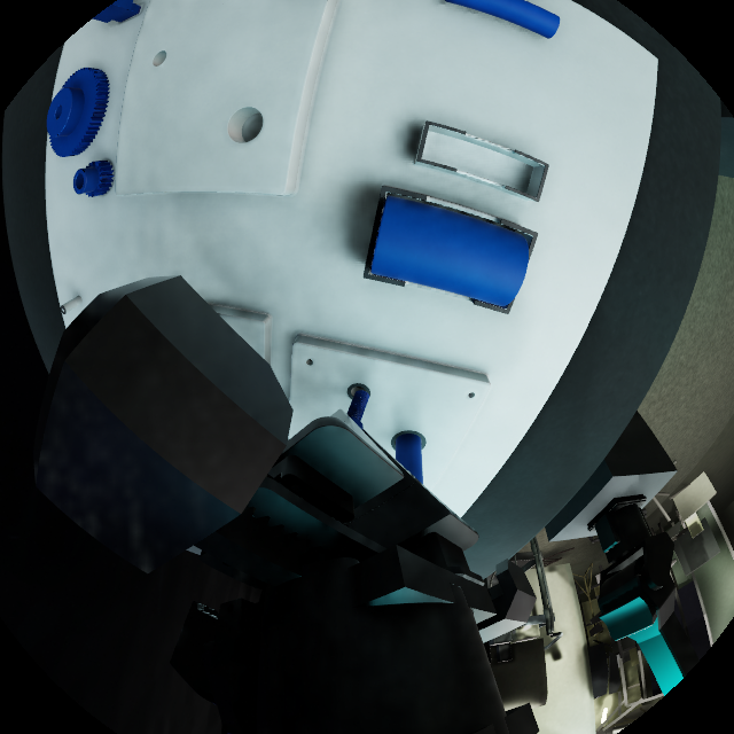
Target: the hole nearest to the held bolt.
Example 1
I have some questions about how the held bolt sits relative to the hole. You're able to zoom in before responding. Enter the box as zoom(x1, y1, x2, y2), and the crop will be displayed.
zoom(310, 350, 430, 470)
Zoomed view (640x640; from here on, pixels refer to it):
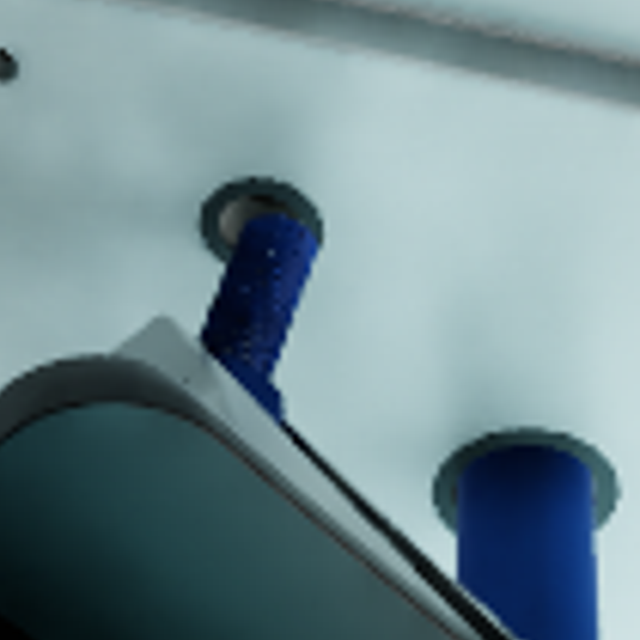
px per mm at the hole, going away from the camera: 7.5
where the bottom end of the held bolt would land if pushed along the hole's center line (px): (282, 223)
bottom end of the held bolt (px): (279, 240)
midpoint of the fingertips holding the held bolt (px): (208, 402)

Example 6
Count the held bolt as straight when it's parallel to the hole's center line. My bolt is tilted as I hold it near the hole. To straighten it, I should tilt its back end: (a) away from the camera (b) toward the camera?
b

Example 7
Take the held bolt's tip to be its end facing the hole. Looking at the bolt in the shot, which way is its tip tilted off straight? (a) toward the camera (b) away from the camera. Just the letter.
a
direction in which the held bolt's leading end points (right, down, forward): [0.26, -0.65, 0.72]
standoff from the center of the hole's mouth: 2.8 mm

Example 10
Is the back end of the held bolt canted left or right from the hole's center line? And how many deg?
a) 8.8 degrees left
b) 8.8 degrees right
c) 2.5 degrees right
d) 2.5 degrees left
a

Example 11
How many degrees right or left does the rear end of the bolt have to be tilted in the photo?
8.8° right.
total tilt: 13.4 degrees
